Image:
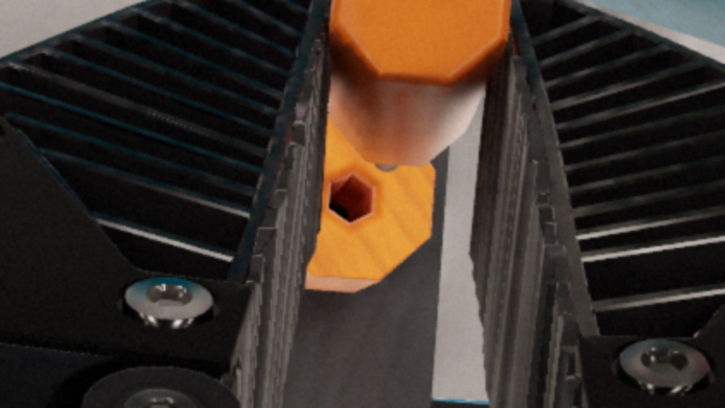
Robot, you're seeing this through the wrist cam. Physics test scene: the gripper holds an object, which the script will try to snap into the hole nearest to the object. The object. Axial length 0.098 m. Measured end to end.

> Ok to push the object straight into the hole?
No. Tilt the object's back end 4° right, pivoting on its bottom. Shift the object 2.9 mm left and 3.2 mm toward the bottom of the picture. Then guide it straight in.

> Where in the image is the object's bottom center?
(386, 159)

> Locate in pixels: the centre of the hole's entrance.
(352, 196)

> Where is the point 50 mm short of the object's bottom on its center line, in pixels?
(400, 95)

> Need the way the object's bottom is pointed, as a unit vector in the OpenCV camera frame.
[-0.07, 0.21, 0.97]

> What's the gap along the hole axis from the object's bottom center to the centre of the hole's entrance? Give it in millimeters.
Can't tell exactly from nearly end-on: probably 2 to 30 mm. A side view would help.

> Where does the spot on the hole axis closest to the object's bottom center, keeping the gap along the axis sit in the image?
(363, 184)
